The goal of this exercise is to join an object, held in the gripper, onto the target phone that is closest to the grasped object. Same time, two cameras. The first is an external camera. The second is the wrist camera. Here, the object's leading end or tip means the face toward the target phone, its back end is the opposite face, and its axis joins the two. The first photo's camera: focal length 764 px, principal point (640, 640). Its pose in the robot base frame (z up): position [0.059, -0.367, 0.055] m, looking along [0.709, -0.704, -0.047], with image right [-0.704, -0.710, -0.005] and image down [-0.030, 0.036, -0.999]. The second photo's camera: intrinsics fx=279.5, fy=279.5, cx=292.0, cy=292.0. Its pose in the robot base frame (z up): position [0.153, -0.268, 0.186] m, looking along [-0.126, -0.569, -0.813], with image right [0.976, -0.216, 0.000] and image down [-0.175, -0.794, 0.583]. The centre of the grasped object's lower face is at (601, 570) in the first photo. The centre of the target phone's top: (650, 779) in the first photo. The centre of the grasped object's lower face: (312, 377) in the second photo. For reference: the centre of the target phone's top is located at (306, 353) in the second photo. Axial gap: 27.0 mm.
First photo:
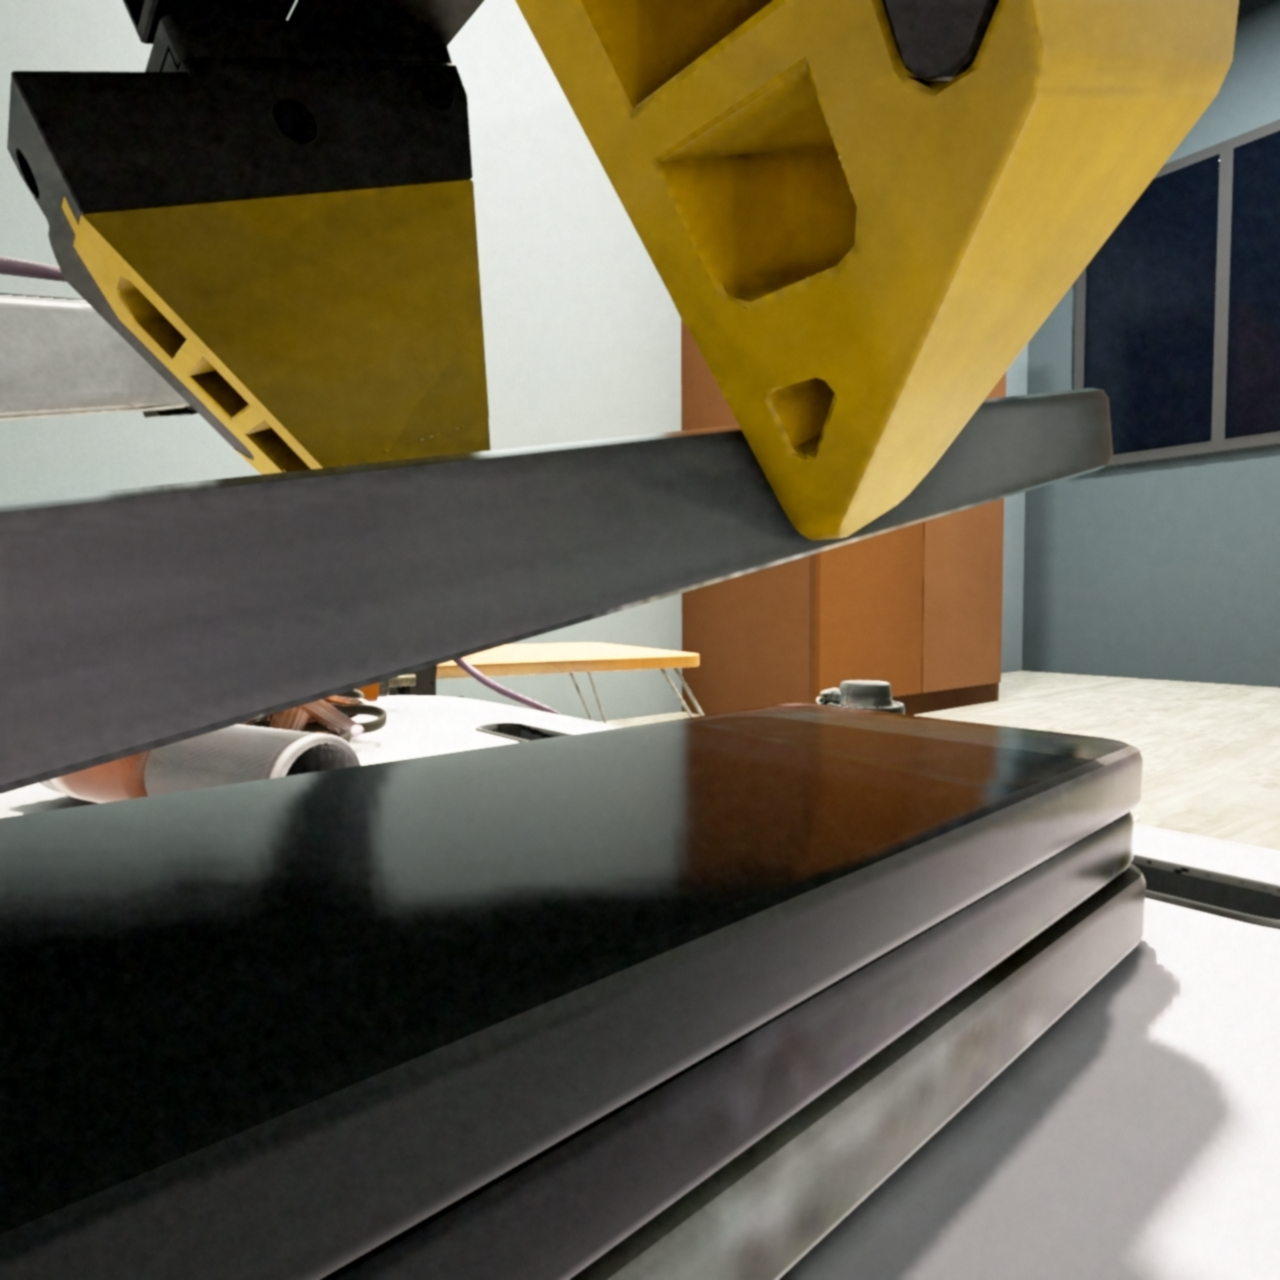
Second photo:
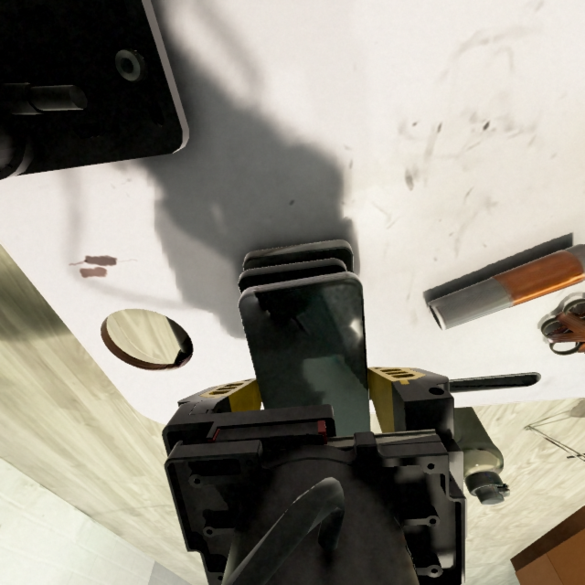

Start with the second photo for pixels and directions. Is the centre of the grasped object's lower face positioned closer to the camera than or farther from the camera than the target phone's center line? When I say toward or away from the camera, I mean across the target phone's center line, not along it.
Closer

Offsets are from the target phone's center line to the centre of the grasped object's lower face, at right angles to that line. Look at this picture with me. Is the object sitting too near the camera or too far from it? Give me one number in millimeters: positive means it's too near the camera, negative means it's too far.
+5.2 mm

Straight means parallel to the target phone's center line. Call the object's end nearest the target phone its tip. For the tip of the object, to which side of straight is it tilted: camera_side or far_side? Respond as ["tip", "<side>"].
["tip", "far_side"]

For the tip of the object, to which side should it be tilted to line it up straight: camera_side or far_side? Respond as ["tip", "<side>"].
["tip", "camera_side"]

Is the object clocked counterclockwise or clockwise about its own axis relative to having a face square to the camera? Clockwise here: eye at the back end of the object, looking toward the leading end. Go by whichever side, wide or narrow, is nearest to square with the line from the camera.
Counterclockwise

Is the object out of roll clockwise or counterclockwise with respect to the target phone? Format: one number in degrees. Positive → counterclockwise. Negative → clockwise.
-1

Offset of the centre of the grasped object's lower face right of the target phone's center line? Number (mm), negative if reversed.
3.5

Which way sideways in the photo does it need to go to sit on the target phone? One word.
left
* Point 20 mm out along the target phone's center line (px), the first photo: (650, 625)
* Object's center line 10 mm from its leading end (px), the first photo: (586, 492)
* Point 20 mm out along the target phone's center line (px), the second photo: (307, 374)
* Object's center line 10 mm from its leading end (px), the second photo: (313, 387)
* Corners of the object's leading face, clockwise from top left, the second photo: (238, 285), (358, 269), (369, 447), (279, 455)
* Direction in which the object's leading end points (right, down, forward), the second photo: [0.01, -0.40, 0.92]
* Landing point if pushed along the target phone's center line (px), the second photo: (310, 349)
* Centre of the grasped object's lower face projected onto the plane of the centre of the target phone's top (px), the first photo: (602, 780)
